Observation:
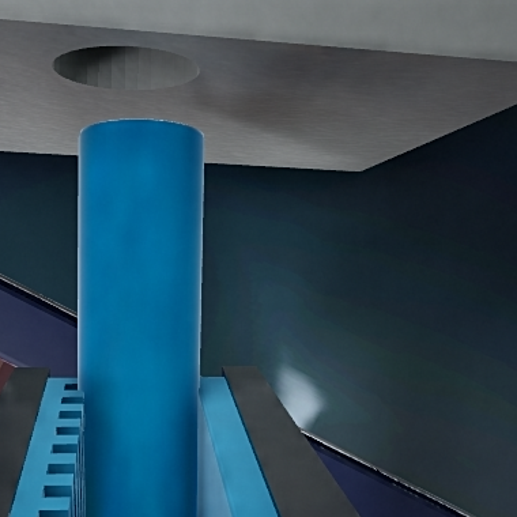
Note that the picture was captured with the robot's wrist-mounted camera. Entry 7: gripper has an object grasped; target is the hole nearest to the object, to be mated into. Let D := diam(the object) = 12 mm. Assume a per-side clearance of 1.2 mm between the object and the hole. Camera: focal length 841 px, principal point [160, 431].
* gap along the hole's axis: 6.6 mm
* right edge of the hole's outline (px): [199, 72]
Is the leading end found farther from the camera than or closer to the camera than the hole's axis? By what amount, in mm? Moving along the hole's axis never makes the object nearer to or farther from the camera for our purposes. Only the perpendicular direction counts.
closer, 3.1 mm
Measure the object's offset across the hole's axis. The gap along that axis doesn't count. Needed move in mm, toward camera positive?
-3.1 mm
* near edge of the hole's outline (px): [125, 45]
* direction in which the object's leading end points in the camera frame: [0.02, -0.99, -0.12]
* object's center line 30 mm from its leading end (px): [138, 444]
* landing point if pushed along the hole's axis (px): [143, 60]
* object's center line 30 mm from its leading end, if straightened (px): [135, 443]
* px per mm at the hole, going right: 10.2
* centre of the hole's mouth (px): [126, 69]
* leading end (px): [141, 133]
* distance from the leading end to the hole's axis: 3.5 mm
